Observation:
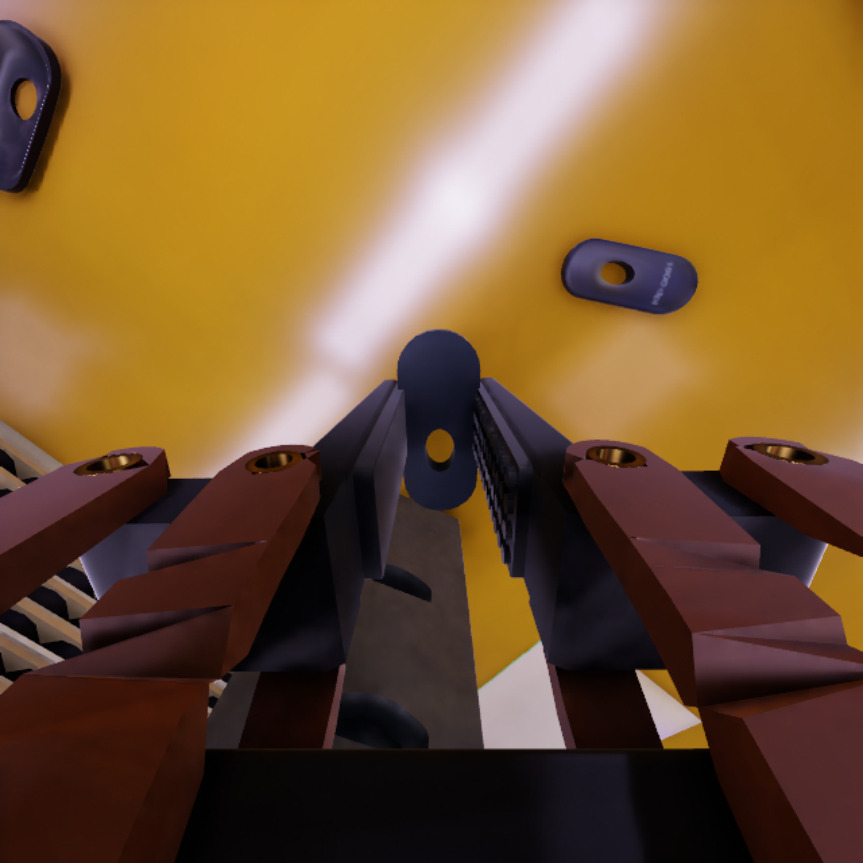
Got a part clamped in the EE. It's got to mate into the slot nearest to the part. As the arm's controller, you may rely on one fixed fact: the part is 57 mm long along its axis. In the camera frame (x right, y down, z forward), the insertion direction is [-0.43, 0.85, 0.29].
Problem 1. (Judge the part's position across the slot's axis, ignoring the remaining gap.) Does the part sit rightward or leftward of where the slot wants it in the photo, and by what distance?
Rightward, 0.8 mm
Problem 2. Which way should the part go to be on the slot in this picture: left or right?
left
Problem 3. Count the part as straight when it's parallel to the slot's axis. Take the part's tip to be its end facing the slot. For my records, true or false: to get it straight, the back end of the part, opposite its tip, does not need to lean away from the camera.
False
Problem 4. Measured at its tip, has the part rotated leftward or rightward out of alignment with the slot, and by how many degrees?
Rightward, 25°
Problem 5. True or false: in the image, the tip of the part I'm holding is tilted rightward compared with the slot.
True
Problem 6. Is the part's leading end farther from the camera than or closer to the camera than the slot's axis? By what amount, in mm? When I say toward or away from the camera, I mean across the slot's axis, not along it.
2.0 mm closer
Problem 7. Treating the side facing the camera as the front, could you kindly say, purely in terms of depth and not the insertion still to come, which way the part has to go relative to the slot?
Toward the back
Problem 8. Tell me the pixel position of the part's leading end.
[440, 505]
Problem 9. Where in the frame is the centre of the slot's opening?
[398, 578]
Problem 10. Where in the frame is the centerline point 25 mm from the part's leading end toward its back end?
[439, 436]
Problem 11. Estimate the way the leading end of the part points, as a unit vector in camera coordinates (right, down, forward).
[0.02, 0.93, 0.36]
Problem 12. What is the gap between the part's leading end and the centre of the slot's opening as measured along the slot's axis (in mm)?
35.7
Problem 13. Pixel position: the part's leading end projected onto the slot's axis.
[439, 502]
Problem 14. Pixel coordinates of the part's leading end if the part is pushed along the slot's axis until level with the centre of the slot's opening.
[398, 582]
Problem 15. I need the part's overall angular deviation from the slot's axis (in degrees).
27
